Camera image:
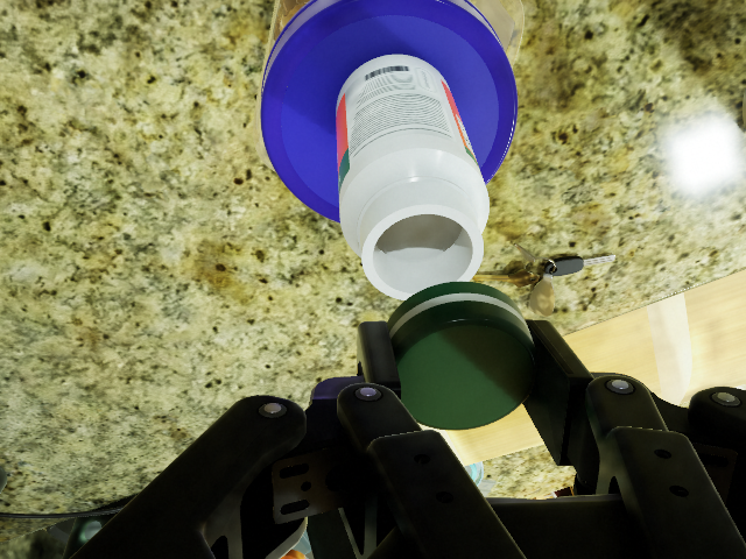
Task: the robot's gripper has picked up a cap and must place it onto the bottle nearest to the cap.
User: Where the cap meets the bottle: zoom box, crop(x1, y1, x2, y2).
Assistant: crop(280, 180, 580, 480)
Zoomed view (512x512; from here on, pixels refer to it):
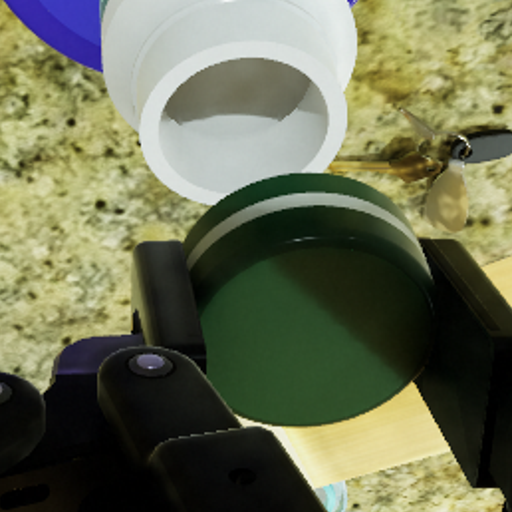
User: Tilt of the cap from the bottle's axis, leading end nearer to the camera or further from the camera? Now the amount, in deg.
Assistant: Further, 6°
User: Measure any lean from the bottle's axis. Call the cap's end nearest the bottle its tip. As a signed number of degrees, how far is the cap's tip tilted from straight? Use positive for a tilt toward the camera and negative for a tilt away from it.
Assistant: -6°
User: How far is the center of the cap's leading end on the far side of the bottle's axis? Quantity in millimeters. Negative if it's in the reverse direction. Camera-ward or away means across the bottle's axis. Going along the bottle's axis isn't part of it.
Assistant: +2
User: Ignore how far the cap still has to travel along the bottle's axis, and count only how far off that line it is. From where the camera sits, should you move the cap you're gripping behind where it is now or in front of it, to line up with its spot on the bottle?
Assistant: In front
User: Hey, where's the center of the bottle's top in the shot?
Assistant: x=243, y=129
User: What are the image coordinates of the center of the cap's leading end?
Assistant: x=296, y=274
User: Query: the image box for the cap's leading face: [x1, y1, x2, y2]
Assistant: [174, 172, 419, 363]
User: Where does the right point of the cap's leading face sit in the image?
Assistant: x=418, y=249
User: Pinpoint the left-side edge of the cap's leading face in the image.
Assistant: x=176, y=298
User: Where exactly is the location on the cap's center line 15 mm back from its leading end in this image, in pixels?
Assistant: x=311, y=340
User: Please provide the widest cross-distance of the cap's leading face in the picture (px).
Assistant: 247 px
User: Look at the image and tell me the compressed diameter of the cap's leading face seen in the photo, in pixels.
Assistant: 188 px
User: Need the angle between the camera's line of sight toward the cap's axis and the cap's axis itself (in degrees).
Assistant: 41°
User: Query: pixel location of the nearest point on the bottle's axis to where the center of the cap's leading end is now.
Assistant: x=271, y=271
